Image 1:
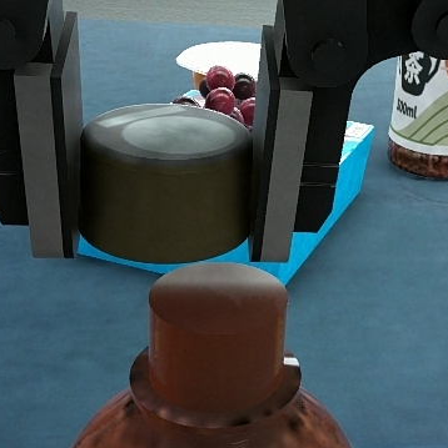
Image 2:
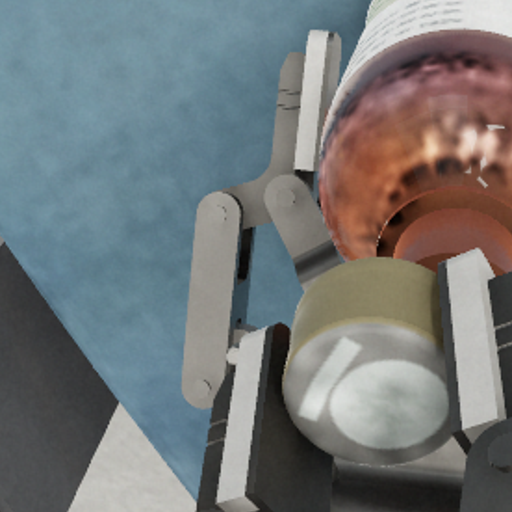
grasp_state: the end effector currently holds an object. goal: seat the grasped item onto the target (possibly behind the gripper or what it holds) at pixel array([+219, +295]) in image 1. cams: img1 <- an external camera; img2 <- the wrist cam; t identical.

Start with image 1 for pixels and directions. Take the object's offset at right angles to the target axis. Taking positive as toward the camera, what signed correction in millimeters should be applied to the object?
+7 mm
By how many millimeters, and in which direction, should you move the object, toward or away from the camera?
7 mm toward the camera
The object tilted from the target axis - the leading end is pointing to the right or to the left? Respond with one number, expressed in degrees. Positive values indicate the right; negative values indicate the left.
-0.9
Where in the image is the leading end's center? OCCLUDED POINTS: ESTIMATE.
[166, 222]
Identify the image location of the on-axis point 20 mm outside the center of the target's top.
[222, 196]
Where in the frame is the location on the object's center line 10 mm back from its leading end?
[167, 172]
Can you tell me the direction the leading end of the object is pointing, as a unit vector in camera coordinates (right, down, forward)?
[-0.11, 0.90, 0.42]
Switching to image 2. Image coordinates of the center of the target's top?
[454, 312]
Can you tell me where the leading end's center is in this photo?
[383, 334]
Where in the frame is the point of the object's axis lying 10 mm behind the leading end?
[378, 370]
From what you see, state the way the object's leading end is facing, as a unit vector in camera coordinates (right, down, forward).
[0.10, -0.58, 0.81]
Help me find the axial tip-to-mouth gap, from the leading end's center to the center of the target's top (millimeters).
11
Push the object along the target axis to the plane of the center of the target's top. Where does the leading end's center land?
[389, 298]
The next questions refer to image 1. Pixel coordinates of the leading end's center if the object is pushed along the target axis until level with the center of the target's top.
[166, 275]
